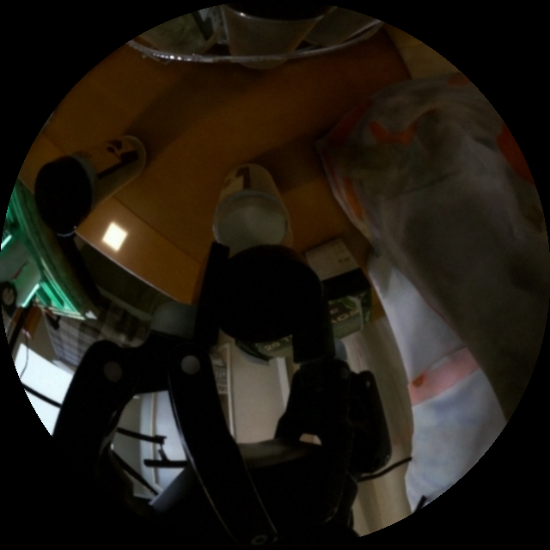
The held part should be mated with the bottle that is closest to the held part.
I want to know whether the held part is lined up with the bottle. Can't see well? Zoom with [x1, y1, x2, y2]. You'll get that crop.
[130, 150, 350, 370]
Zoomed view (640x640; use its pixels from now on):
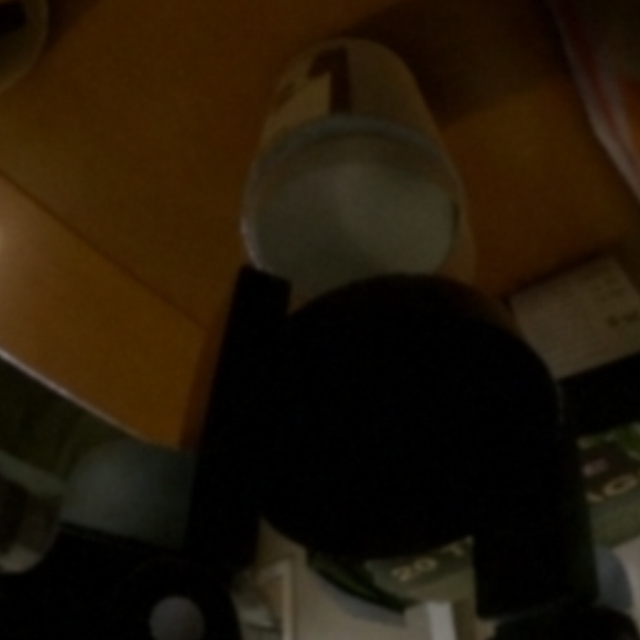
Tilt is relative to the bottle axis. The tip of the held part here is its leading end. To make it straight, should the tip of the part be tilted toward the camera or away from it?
The tip should be tilted 9° toward the camera.
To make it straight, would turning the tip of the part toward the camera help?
Yes
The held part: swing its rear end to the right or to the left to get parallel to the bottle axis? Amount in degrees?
left, 7°
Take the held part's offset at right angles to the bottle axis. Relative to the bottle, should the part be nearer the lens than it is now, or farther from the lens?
Nearer
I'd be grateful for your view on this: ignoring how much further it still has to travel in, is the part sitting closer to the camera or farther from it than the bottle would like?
farther
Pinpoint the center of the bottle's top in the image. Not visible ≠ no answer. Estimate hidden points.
(355, 229)
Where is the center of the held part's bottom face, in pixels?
(391, 408)
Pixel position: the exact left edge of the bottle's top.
(242, 243)
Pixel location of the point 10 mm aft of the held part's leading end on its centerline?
(407, 453)
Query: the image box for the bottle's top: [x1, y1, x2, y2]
[240, 121, 467, 317]
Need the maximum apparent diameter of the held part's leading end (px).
296 px
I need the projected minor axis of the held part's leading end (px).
228 px
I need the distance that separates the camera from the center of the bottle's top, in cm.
10.4 cm
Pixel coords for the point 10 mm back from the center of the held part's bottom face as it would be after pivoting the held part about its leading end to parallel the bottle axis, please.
(399, 462)
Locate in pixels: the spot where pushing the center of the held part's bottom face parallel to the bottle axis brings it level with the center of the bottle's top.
(374, 272)
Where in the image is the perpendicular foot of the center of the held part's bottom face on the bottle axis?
(366, 361)
